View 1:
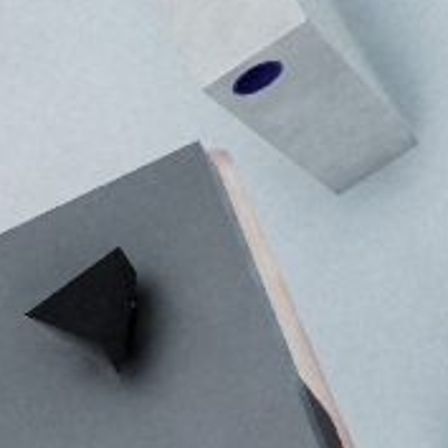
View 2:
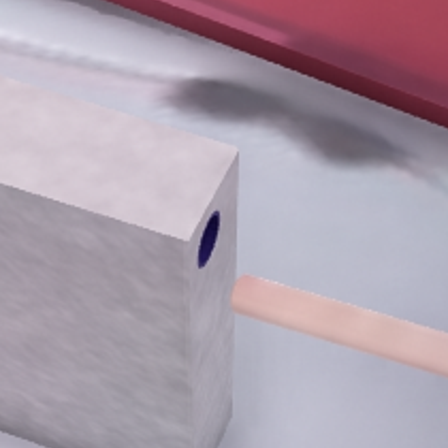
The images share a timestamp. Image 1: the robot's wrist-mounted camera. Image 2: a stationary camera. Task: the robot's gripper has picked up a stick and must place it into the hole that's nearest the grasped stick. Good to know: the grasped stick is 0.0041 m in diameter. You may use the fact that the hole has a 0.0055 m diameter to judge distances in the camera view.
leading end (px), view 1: (211, 156)
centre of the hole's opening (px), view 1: (257, 78)
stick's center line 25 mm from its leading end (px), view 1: (291, 347)
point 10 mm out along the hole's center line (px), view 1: (298, 150)
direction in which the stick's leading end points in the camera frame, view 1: [-0.40, -0.89, 0.21]
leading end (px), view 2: (237, 292)
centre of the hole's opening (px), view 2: (208, 239)
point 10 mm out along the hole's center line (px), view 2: (295, 266)
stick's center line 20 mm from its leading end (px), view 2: (423, 348)
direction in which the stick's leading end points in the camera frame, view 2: [-0.93, -0.28, 0.22]
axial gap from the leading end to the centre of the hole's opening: 6.5 mm
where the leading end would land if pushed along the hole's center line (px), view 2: (177, 273)
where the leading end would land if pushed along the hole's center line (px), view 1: (184, 109)
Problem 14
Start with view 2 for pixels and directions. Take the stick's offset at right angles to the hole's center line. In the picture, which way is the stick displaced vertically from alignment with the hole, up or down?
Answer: Down
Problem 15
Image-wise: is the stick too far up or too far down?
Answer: Too far down
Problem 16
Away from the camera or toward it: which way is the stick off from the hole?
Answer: toward
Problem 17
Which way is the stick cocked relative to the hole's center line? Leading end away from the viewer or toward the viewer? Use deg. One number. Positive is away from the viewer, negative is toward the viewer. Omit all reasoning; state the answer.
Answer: 8
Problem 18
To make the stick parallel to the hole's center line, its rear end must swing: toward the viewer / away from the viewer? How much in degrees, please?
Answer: away, 8 degrees
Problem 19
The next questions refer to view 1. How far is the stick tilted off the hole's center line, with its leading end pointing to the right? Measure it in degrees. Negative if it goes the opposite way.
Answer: 5
